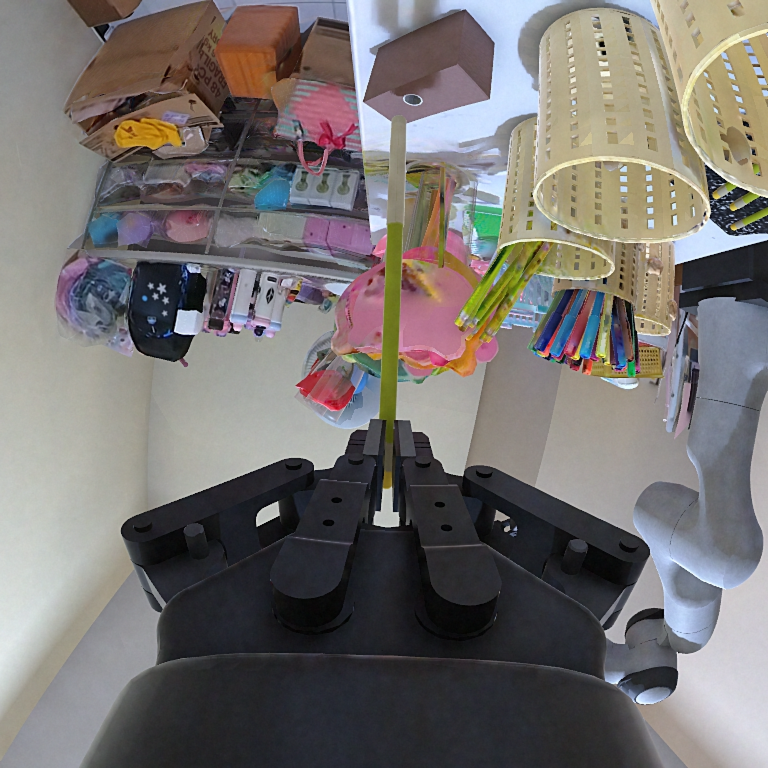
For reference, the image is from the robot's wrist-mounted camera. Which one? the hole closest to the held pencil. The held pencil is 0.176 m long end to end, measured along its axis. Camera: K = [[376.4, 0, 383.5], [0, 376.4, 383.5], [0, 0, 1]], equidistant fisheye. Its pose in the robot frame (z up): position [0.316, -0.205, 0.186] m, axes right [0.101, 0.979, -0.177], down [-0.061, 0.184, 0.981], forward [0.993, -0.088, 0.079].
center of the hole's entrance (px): (412, 99)
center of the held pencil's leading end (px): (399, 118)
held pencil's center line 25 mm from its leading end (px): (397, 156)
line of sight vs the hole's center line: 51.2°
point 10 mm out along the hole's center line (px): (409, 113)
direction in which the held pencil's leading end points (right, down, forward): [0.04, -1.00, 0.00]
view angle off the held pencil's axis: 49.3°
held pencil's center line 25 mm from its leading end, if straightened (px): (390, 157)
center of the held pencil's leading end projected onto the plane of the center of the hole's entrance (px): (405, 92)

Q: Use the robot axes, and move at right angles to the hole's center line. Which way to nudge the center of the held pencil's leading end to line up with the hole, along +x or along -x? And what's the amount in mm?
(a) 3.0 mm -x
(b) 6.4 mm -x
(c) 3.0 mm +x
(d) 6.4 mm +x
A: d

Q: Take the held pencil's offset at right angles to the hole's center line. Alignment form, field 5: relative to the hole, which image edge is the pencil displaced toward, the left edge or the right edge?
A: Left edge

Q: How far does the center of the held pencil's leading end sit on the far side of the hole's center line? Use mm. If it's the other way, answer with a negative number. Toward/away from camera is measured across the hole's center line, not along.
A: -5.6

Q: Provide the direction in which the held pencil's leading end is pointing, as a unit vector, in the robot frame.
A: [0.07, -0.14, -0.99]

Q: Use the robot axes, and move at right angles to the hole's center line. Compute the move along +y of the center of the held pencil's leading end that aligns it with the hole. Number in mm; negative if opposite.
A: 3.8

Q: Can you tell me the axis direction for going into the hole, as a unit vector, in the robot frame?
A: [0.00, 0.00, -1.00]

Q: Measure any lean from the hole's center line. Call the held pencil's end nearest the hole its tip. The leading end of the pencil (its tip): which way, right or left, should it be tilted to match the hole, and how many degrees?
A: Right, 7.5°

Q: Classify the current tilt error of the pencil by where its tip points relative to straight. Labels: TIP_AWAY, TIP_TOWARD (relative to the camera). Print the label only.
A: TIP_AWAY

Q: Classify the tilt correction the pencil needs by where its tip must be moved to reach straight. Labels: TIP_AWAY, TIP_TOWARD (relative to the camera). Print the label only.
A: TIP_TOWARD

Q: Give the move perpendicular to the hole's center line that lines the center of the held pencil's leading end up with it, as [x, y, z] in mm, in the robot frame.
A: [6.4, 3.8, 0.0]
